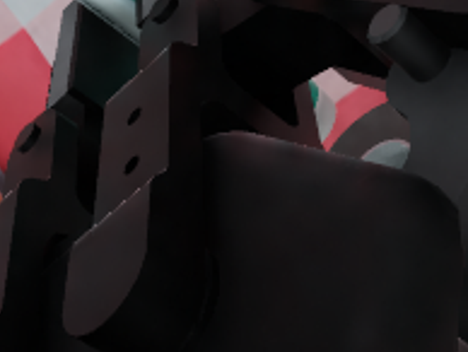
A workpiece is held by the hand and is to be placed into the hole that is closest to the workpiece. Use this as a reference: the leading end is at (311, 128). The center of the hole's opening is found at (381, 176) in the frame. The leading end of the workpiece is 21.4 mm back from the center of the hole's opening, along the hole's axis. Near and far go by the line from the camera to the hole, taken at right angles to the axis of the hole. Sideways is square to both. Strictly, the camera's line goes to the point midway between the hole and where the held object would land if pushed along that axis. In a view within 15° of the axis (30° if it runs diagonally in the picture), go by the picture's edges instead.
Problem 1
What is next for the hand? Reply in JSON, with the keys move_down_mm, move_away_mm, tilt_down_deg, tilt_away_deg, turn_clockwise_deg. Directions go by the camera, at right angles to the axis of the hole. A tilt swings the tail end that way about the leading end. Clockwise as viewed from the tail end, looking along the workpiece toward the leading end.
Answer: {"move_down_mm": -1.5, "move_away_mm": -1.8, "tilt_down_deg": -1, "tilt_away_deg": -4, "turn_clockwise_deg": 0}
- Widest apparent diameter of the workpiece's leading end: 73 px
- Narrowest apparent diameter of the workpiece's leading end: 39 px
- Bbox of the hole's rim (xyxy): [350, 142, 414, 211]
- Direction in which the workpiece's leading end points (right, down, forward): [0.70, 0.56, 0.45]
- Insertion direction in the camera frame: [0.66, 0.55, 0.50]
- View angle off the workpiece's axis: 58°
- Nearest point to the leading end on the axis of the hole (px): (320, 126)
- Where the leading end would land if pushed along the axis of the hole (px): (372, 178)
